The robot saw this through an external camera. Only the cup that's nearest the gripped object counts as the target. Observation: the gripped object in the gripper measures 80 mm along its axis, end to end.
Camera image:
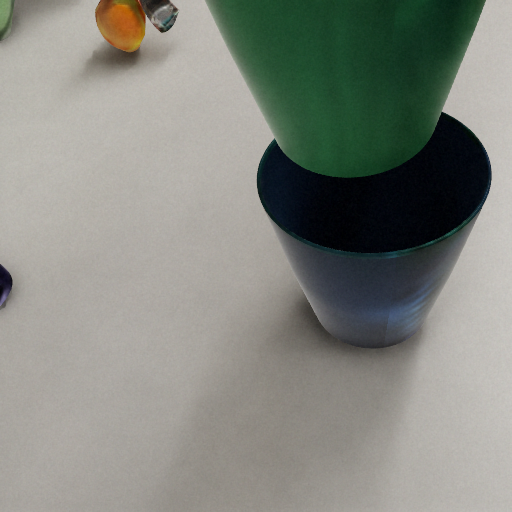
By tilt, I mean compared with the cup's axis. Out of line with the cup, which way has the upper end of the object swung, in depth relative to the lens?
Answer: Toward the lens

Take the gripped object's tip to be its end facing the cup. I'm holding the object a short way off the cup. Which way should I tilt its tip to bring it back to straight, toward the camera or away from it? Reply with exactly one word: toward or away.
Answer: toward

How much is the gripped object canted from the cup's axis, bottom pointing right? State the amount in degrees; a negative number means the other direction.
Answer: 1

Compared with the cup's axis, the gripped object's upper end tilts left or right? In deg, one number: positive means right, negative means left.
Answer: -1

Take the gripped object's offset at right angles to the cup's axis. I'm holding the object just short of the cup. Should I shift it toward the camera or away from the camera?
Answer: I should shift it toward the camera.

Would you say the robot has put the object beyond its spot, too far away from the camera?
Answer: Yes
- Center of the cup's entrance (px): [369, 167]
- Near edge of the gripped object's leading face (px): [352, 178]
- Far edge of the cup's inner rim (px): [368, 100]
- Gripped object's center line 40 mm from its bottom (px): [348, 1]
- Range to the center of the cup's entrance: 19.8 cm
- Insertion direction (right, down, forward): [0.15, 0.63, 0.76]
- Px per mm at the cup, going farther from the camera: 2.0
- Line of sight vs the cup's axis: 48°
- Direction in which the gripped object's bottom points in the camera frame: [0.17, 0.53, 0.83]
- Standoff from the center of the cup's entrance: 20.9 mm
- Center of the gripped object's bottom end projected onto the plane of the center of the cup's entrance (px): [353, 164]
